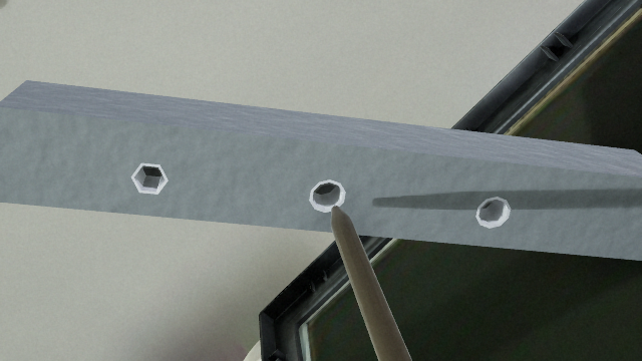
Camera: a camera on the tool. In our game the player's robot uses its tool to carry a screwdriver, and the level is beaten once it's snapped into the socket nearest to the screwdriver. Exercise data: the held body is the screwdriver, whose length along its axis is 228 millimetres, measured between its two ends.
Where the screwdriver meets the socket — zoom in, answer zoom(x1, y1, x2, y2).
zoom(270, 150, 380, 260)
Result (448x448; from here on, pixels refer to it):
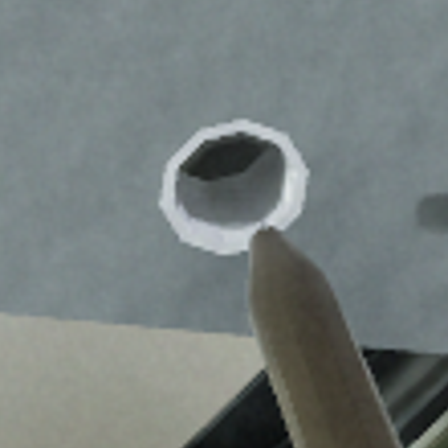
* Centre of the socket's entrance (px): [234, 188]
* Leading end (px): [267, 243]
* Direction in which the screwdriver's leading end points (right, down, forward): [-0.15, -0.37, 0.92]
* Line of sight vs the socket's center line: 22°

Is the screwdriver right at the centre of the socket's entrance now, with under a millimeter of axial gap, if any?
No
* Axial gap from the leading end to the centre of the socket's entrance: 4.8 mm
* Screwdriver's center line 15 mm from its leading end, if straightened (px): [299, 343]
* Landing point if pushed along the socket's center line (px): [258, 215]

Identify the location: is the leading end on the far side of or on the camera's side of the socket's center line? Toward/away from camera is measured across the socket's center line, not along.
Far side

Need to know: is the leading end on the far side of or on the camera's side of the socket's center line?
Far side

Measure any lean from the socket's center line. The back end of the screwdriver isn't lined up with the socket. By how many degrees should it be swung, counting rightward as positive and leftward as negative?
-2°

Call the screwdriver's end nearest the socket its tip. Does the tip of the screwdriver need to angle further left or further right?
Further right

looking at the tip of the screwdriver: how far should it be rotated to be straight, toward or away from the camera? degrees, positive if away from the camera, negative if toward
+2°

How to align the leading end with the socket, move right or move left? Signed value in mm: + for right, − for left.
-0.9

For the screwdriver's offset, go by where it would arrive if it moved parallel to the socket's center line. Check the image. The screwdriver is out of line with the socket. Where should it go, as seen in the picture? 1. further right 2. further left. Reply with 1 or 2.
2
